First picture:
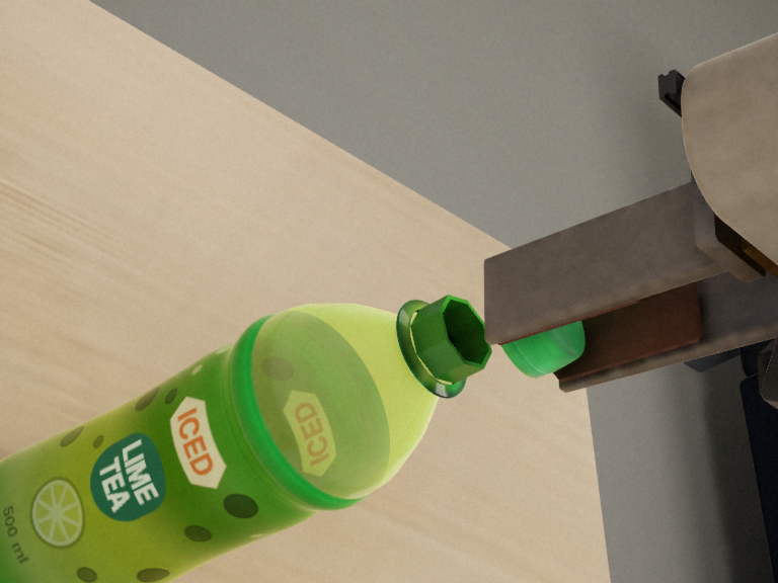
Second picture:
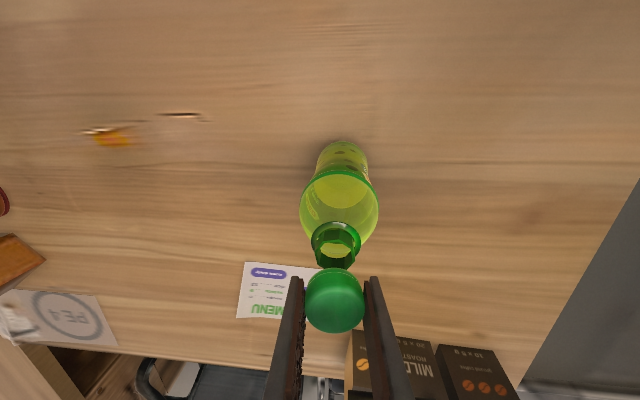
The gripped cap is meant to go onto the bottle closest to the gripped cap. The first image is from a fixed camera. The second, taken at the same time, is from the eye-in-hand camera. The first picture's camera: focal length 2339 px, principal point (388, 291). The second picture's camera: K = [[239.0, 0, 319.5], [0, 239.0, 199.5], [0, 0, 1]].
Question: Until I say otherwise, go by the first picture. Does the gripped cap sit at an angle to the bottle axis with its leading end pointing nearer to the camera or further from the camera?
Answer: Nearer
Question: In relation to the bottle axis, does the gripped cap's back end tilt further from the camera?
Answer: Yes
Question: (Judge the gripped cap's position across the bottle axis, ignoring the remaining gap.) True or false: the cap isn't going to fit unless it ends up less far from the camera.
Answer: False
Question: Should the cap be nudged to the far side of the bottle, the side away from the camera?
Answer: Yes
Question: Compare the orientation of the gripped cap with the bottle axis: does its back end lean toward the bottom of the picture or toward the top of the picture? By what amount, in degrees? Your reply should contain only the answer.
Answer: Up, 1 degree
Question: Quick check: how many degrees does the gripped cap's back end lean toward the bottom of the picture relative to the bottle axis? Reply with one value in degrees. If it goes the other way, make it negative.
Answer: -1
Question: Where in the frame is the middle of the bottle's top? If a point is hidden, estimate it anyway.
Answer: (466, 331)
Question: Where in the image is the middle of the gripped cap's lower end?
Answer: (516, 333)
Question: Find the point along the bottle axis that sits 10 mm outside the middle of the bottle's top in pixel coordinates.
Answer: (491, 318)
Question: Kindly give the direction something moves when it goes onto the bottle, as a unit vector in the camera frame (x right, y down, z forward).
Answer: [-0.75, 0.39, 0.53]
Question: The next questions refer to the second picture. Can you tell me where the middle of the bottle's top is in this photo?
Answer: (334, 256)
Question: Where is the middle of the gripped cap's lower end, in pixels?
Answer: (333, 290)
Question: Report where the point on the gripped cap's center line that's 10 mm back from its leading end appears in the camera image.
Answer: (334, 304)
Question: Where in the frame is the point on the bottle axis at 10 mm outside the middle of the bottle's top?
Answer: (333, 267)
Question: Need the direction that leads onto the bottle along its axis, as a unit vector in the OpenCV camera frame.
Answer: [0.11, -0.41, 0.91]
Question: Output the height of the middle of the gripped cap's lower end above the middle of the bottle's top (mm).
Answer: 18.0 mm
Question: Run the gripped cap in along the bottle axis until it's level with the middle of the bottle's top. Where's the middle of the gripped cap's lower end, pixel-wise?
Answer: (335, 268)
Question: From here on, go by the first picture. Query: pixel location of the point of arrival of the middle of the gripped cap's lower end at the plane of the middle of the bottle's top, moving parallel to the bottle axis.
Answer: (469, 356)
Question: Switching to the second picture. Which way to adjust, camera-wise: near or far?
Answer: Near.
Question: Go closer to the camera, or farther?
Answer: Closer.
